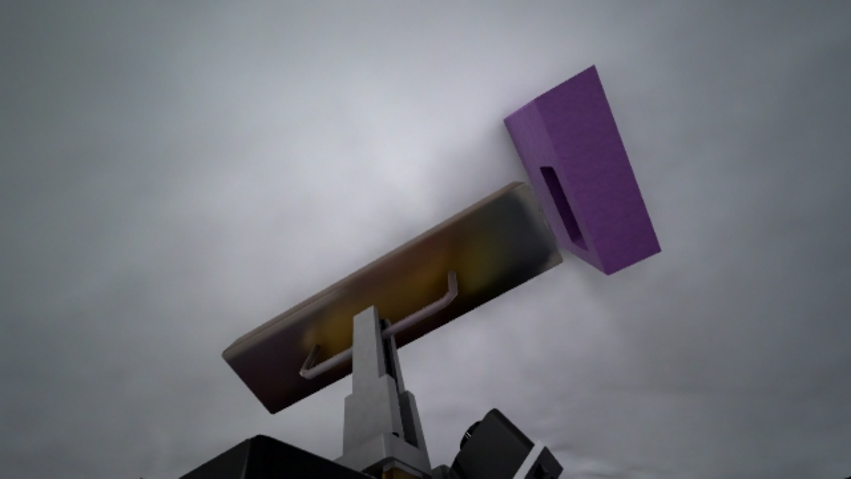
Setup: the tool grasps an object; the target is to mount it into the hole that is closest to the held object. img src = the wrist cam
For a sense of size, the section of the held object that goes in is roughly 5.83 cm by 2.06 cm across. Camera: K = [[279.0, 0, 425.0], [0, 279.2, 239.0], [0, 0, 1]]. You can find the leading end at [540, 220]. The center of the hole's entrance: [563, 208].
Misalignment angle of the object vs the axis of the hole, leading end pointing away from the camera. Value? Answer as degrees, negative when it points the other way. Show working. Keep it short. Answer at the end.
If it were straight, the object would be seen about 77° from end-on
It's seen about 75° from end-on
Its back end leans 77 - 75 = 2° nearer to the camera, so its leading end points further from the camera
=> 2

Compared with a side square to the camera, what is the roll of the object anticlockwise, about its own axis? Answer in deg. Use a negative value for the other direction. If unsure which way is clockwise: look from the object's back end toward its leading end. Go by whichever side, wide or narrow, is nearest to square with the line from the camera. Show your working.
Across its leading end, its midline runs from [520, 180] to [558, 257]
Square to the camera, that would run from [516, 182] to [564, 259]
So it's rolled about 20° clockwise
=> -20

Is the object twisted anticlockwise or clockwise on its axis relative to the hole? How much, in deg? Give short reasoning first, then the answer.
Across its leading end, its midline runs from [520, 180] to [558, 257]
Matched to the hole, that would run from [520, 180] to [558, 257]
So it's rolled about 0°
=> 0°
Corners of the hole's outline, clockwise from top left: [538, 166], [553, 166], [589, 252], [572, 243]
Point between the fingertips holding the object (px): [372, 321]
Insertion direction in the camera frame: [0.88, -0.46, -0.14]

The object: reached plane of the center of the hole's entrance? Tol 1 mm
No
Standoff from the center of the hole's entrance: 18.1 mm
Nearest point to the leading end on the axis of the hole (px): [537, 221]
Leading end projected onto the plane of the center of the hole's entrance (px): [566, 206]
